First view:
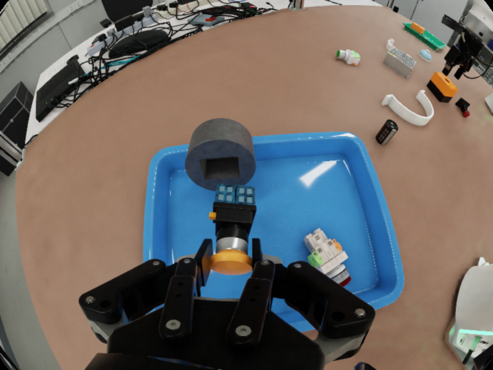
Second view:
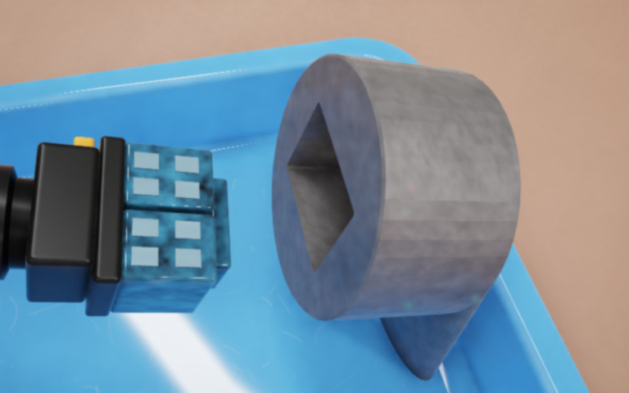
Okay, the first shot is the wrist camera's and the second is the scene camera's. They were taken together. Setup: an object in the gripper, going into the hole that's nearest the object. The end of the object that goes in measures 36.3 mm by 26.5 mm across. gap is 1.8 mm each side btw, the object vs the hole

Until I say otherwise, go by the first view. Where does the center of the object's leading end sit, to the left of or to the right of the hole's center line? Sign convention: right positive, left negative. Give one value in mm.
15

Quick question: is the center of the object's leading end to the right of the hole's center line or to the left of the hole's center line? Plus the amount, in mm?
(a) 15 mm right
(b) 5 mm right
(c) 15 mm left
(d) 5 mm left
a

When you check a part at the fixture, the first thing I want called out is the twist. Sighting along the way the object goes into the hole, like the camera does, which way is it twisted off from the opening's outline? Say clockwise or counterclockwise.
clockwise

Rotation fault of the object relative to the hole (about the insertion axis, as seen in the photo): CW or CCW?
CW

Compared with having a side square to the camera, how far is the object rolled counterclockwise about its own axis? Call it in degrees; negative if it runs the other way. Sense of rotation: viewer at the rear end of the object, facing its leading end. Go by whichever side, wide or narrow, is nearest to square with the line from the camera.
-2.9

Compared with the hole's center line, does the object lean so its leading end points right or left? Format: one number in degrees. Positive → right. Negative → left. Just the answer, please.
3.6

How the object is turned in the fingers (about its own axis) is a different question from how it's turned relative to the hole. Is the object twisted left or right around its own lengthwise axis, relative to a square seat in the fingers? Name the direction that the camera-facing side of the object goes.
Right

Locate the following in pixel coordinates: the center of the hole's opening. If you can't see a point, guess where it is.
(220, 168)

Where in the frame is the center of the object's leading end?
(235, 190)

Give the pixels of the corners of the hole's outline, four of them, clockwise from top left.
(199, 159), (237, 156), (239, 177), (204, 179)

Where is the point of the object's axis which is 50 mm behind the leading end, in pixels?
(232, 236)

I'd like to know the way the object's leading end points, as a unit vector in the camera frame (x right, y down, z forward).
[0.01, -0.74, 0.67]

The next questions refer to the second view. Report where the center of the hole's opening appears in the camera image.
(316, 187)

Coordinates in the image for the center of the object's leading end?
(221, 234)

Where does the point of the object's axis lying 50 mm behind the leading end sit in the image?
(6, 222)

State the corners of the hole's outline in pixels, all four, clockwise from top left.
(318, 100), (354, 214), (314, 273), (286, 166)

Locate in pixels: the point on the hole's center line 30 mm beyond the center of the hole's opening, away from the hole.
(214, 183)

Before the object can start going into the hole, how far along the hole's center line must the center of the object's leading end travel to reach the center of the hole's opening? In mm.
30 mm

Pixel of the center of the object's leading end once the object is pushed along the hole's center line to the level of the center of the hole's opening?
(326, 234)

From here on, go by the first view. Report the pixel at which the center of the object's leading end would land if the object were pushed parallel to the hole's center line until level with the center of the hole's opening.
(234, 168)

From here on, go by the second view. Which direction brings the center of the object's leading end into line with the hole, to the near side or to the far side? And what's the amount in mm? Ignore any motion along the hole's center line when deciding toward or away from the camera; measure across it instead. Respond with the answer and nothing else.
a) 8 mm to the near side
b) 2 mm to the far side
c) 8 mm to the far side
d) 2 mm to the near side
c

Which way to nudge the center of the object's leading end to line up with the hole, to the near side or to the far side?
Far side
